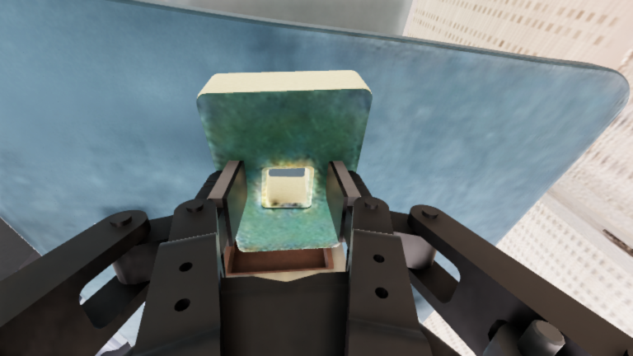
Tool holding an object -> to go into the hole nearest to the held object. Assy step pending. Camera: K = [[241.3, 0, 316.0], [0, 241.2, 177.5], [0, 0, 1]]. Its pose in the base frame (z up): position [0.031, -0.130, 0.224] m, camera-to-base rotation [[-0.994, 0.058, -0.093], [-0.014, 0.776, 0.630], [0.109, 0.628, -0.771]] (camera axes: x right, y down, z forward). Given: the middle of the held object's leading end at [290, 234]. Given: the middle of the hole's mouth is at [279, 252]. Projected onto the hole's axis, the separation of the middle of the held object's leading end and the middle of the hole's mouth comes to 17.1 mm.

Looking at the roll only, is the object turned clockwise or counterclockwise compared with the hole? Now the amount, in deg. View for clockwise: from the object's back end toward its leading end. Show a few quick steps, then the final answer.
Across its leading end, its midline runs from [243, 236] to [334, 232]
Matched to the hole, that would run from [243, 237] to [334, 232]
So it's rolled about 1° clockwise
So: clockwise, 1 degree

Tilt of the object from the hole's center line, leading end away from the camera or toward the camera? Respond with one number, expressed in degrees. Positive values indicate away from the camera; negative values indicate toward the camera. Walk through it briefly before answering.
If it were straight, the object would be seen about 38° from end-on
It's seen about 38° from end-on
Its back end leans 38 - 38 = 0°
So: 0

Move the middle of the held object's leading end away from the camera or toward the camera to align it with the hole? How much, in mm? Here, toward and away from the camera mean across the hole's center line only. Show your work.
Leading end at [290, 234], hole at [279, 252]
Gap along the axis ≈ 17.1 mm
Pushed straight in, it lands at [290, 248]
Its miss has a component of 3.2 px away from the camera
Scale that way ≈ 1.12 px/mm
Offset = 3.2 / 1.12 = 2.9 mm
So: toward, 2.9 mm

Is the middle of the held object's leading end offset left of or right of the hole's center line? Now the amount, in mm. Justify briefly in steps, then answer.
Leading end at [290, 234], hole at [279, 252]
Gap along the axis ≈ 17.1 mm
Pushed straight in, it lands at [290, 248]
Its miss has a component of 10.8 px right
Scale that way ≈ 1.31 px/mm
Offset = 10.8 / 1.31 = 8.2 mm
So: right, 8.2 mm

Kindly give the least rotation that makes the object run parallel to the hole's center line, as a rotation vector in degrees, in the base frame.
[0, 0, -1]

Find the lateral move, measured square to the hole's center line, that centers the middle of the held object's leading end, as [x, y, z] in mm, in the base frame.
[8.1, -0.5, 2.9]

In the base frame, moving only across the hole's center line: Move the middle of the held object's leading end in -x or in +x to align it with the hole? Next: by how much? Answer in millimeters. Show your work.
Move right ≈ -8.2 mm, along [-1.00, 0.06, -0.01]
Move away from the camera ≈ -2.8 mm, along [0.01, 0.00, -1.00]
x: -8.2 × -1.0 + -2.8 × 0.01 = 8.2 mm
So: +x, 8.2 mm

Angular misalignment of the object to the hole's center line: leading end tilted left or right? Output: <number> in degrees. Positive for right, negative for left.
1

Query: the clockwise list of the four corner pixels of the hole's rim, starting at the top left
[233, 238], [323, 234], [329, 267], [226, 273]

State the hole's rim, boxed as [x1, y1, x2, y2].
[226, 234, 329, 273]

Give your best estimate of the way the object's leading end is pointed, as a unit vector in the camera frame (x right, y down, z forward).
[-0.05, 0.78, 0.63]

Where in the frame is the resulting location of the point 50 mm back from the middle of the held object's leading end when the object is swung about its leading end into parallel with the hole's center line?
[290, 181]
